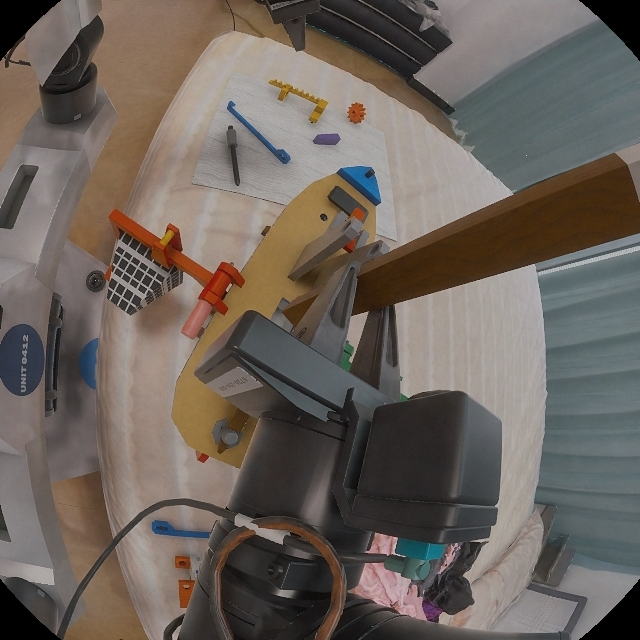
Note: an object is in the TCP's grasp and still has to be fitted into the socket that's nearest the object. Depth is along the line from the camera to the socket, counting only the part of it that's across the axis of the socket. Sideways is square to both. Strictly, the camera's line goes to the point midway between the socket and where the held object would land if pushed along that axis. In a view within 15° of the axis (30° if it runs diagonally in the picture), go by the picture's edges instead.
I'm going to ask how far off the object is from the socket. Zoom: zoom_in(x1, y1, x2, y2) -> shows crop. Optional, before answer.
zoom_in(220, 290, 320, 390)
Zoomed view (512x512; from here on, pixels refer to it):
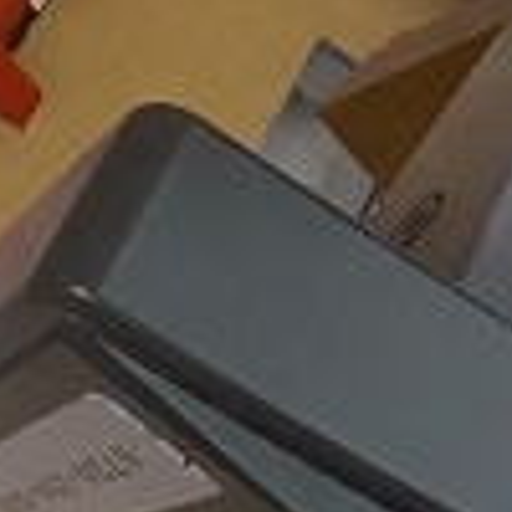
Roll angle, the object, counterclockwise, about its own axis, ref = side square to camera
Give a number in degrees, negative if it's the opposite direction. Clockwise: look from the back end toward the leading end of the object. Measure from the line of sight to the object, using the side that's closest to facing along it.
22
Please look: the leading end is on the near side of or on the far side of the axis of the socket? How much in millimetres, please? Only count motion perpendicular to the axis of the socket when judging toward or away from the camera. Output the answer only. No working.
0.5 mm to the near side
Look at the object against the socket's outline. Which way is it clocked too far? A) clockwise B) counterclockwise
A
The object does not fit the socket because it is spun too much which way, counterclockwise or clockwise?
clockwise
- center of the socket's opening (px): [336, 141]
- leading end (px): [394, 120]
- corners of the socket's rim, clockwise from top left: [320, 36], [424, 106], [352, 249], [241, 179]
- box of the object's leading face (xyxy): [310, 31, 474, 210]
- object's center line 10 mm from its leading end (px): [421, 109]
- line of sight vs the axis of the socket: 24°
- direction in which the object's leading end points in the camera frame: [-0.50, 0.16, 0.85]
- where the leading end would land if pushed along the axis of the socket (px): [334, 144]
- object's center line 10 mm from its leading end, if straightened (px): [420, 109]
